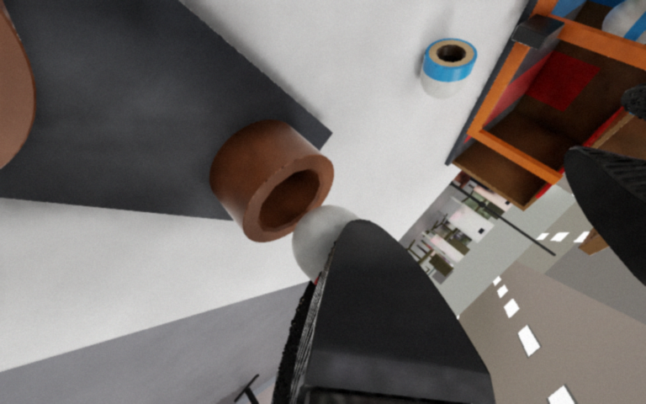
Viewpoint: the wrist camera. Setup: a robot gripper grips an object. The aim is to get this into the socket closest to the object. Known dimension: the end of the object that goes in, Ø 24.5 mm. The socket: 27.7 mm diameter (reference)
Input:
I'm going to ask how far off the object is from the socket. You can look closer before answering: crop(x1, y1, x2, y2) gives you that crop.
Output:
crop(200, 110, 340, 250)
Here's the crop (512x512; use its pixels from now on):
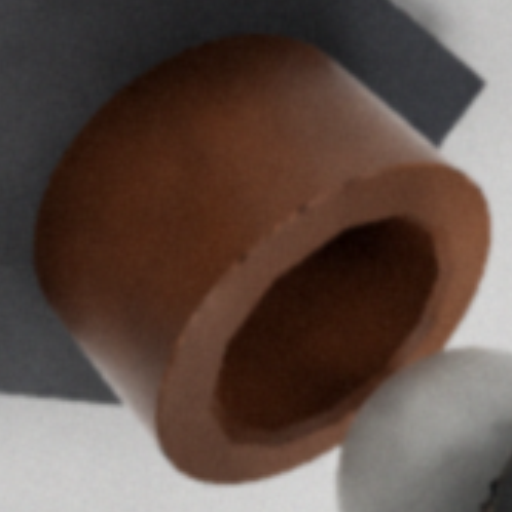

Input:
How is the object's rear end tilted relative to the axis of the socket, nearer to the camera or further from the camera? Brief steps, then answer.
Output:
Leading end at (381, 390)
10 mm back along its center line: (451, 460)
If it were straight, that would be at (446, 459)
The difference has a component of 6.3 px further from the camera
At about 3.65 px/mm, that's 6.3 / 3.65 = 1.7 mm
Its rear end leans asin(1.7 / 10) = 10° that way, so its leading end points nearer to the camera
=> Further
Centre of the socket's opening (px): (341, 336)
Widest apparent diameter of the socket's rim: 287 px
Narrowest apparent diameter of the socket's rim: 142 px
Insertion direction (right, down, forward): [-0.65, -0.63, 0.43]

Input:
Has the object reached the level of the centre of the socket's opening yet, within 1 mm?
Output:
No
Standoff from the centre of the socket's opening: 7.7 mm
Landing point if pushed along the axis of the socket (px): (335, 341)
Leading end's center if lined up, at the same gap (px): (387, 385)
